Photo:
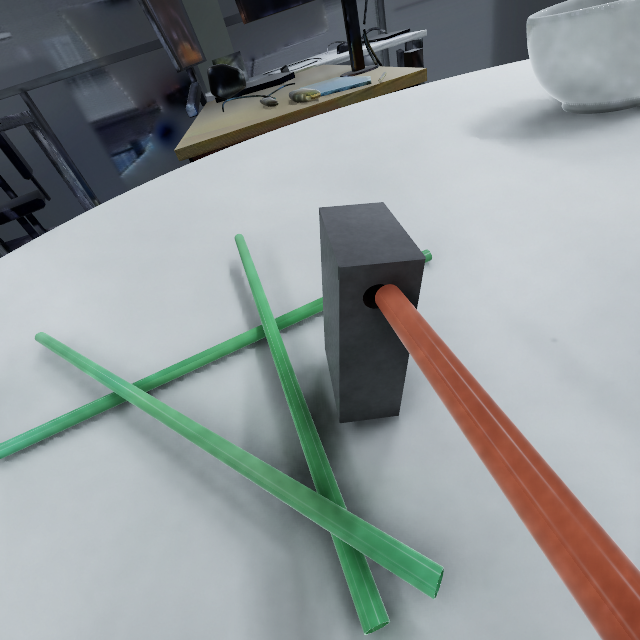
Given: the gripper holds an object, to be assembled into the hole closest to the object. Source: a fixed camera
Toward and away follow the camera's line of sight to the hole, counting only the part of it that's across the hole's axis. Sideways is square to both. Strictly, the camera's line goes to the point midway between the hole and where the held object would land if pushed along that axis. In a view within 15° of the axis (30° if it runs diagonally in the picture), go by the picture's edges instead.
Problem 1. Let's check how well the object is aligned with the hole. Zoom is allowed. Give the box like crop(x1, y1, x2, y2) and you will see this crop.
crop(330, 240, 440, 350)
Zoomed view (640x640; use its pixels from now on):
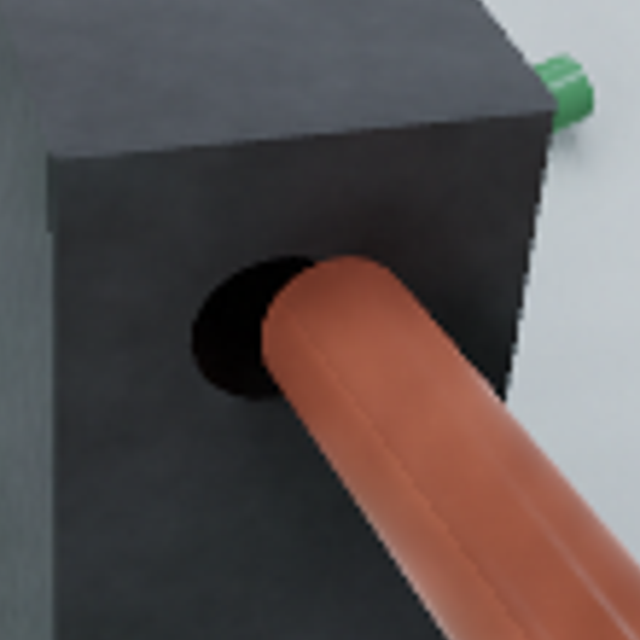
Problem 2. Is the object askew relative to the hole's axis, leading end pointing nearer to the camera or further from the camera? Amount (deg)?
further, 5°
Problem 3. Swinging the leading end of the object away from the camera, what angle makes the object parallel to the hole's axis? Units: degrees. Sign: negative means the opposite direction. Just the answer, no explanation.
-5
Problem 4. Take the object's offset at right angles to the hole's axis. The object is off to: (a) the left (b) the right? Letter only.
b
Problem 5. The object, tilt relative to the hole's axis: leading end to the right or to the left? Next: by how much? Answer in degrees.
left, 6°
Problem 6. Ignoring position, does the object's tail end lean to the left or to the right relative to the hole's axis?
right
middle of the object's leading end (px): (335, 328)
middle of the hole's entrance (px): (275, 330)
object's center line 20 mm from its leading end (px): (509, 555)
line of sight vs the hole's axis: 38°
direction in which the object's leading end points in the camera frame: [-0.18, -0.51, 0.84]
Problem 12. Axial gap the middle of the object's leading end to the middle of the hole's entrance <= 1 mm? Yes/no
yes
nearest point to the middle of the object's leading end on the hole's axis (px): (279, 339)
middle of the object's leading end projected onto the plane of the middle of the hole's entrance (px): (330, 319)
